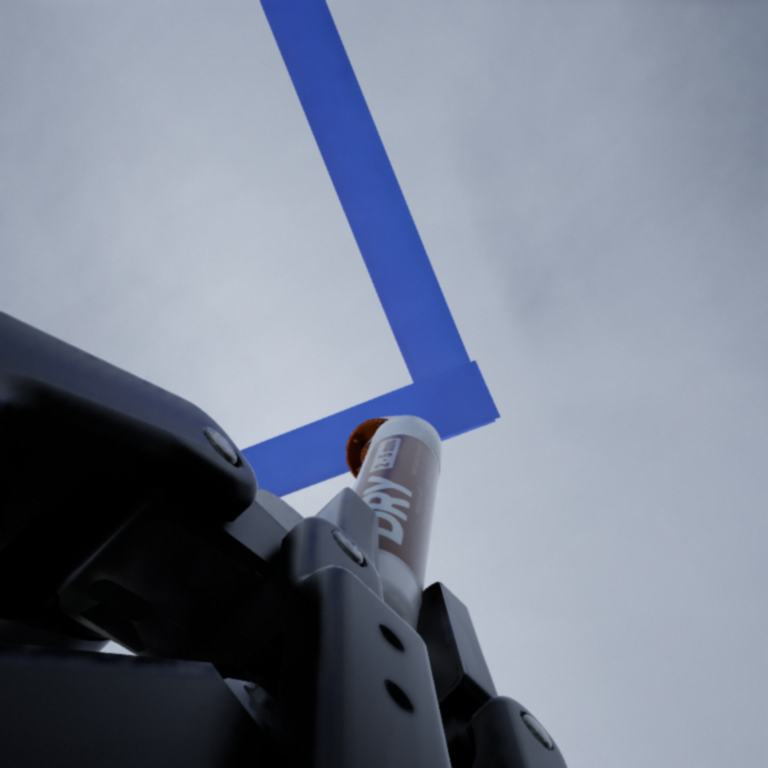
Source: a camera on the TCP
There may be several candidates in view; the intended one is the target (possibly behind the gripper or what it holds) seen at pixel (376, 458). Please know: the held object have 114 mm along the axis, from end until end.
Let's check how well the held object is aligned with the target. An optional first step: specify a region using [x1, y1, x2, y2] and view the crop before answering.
[320, 370, 480, 530]
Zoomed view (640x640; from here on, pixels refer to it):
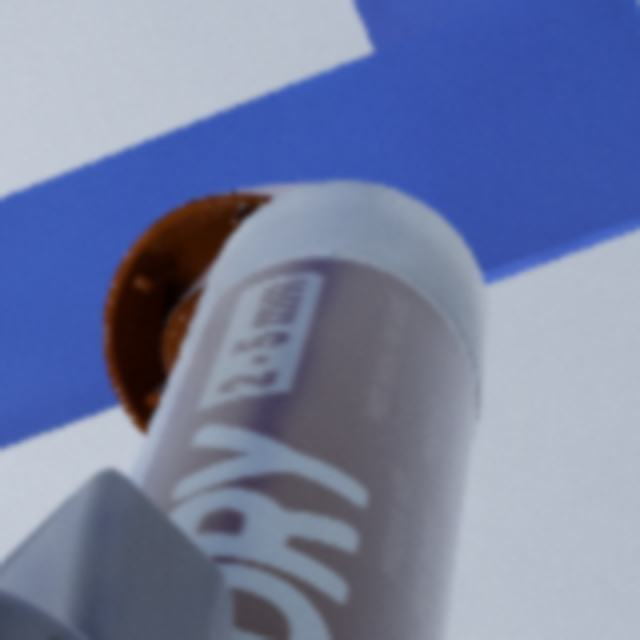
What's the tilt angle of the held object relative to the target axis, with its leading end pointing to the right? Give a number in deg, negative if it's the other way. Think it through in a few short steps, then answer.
Leading end at x=347, y=316
50 mm back along its center line: x=266, y=617
If it were straight, that would be at x=160, y=486
The difference has a component of 103.2 px to the right
At about 20.2 px/mm, that's 103.2 / 20.2 = 5.1 mm
Its back end leans asin(5.1 / 50) = 6° that way, so its leading end points to the left
So: -6
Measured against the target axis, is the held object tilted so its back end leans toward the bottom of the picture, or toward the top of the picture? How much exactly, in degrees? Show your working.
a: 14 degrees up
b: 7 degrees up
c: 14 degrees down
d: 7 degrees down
Leading end at x=347, y=316
50 mm back along its center line: x=266, y=617
If it were straight, that would be at x=160, y=486
The difference has a component of 129.2 px toward the bottom of the picture
At about 20.31 px/mm, that's 129.2 / 20.31 = 6.4 mm
Its back end leans asin(6.4 / 50) = 7° that way, so its leading end points toward the top of the picture
So: d
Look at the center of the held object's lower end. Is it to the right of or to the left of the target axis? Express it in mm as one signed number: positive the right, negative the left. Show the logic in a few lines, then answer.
Leading end at x=347, y=316, target at x=226, y=353
Gap along the axis ≈ 2.6 mm
Pushed straight on, it lands at x=355, y=309
Its miss has a component of 128.8 px to the right
Scale that way ≈ 15.5 px/mm
Offset = 128.8 / 15.5 = 8.3 mm
So: 8.3
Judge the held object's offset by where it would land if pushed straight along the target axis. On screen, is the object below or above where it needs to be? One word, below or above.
above
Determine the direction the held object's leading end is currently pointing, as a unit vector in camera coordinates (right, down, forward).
[0.10, -0.22, 0.97]
